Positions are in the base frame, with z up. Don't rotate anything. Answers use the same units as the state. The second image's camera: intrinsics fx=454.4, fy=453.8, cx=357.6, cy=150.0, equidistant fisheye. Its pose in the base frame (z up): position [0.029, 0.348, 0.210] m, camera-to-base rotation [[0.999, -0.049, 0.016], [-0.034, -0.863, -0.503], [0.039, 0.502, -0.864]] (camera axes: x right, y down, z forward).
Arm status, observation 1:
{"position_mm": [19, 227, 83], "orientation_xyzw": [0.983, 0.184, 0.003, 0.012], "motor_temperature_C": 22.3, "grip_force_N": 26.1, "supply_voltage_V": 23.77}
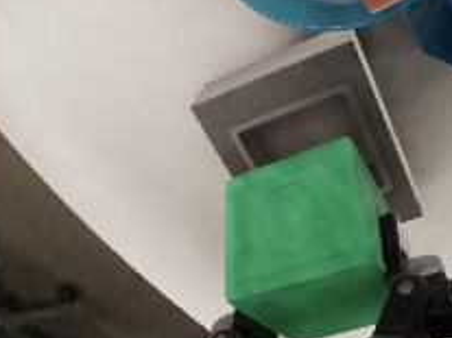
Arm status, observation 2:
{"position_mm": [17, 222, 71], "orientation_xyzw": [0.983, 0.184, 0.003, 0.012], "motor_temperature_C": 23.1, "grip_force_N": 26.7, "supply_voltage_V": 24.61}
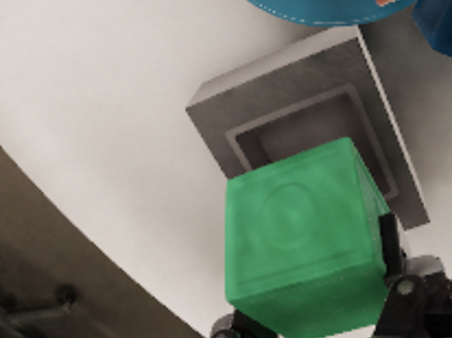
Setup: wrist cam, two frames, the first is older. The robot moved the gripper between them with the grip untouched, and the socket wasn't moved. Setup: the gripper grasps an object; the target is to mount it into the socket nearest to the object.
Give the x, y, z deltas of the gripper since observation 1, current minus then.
[-2, -5, -12]

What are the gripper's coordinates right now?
[17, 222, 71]

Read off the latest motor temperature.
23.1 C

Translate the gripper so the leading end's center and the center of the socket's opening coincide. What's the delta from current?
[0, 1, -22]

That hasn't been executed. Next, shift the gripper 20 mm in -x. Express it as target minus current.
[-20, 0, 0]
